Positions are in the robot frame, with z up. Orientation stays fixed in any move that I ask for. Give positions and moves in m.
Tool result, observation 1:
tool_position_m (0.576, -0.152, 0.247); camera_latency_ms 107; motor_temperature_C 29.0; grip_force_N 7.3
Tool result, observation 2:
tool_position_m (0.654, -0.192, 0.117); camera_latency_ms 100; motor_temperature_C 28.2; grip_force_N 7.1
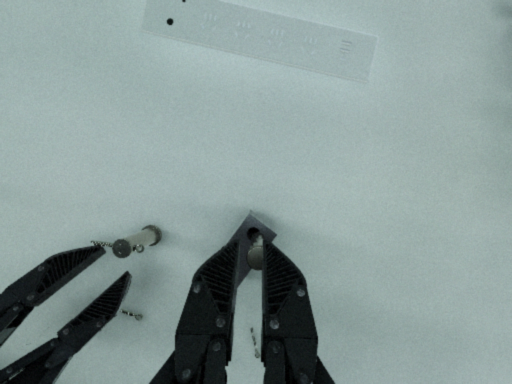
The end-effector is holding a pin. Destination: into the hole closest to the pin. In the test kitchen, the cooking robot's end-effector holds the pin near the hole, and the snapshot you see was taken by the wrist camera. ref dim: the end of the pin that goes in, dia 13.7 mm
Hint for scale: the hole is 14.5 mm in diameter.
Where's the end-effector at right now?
(0.654, -0.192, 0.117)

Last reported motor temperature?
28.2 C

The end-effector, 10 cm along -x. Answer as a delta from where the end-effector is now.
(-0.100, 0.000, 0.000)

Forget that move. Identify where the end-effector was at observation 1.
(0.576, -0.152, 0.247)
